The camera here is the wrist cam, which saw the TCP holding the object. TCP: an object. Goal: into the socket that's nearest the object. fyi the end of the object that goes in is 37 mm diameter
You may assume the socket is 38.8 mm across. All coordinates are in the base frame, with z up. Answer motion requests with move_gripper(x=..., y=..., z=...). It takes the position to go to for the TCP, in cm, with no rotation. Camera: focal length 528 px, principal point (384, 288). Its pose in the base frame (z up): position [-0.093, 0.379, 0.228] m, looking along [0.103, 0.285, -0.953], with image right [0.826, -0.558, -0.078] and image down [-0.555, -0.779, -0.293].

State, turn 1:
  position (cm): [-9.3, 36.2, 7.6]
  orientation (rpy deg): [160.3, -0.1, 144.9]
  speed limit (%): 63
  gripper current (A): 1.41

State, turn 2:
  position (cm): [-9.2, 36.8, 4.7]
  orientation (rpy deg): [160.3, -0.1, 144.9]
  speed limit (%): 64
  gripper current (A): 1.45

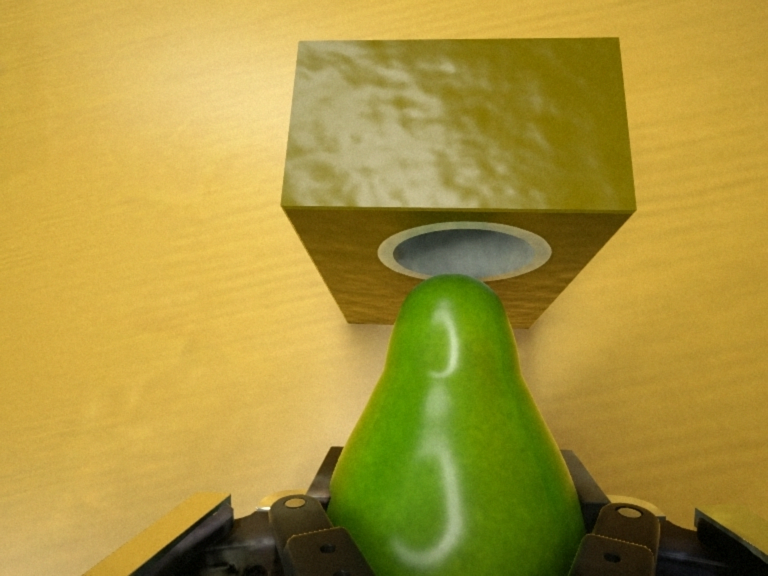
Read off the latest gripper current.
1.45 A
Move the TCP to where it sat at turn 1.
move_gripper(x=-9.3, y=36.2, z=7.6)
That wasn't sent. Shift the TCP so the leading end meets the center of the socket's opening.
move_gripper(x=-8.7, y=37.0, z=5.2)
